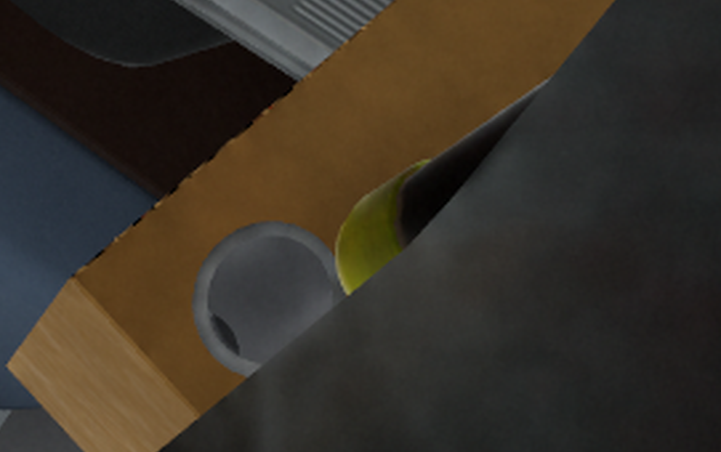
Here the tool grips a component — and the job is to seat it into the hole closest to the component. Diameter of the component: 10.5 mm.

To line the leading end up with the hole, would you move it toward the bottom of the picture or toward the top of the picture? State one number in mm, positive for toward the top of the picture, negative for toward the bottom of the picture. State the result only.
1.4
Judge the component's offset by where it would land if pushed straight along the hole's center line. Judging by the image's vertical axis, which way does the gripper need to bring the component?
Up
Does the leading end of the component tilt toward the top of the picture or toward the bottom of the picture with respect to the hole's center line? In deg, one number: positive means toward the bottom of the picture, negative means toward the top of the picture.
4.7
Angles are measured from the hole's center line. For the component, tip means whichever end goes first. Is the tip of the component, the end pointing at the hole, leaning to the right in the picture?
No
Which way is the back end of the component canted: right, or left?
It's canted right.
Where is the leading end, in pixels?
[385, 262]
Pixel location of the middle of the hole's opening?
[271, 298]
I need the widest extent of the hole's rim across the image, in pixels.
130 px
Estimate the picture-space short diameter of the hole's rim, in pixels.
123 px
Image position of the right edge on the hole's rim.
[332, 304]
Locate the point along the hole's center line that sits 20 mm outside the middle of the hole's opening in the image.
[335, 249]
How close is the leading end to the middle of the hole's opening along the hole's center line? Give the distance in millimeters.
23.6 mm
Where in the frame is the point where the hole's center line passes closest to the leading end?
[348, 239]
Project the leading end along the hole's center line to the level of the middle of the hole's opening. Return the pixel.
[303, 317]
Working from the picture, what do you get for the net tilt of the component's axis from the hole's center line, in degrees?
8.9 degrees
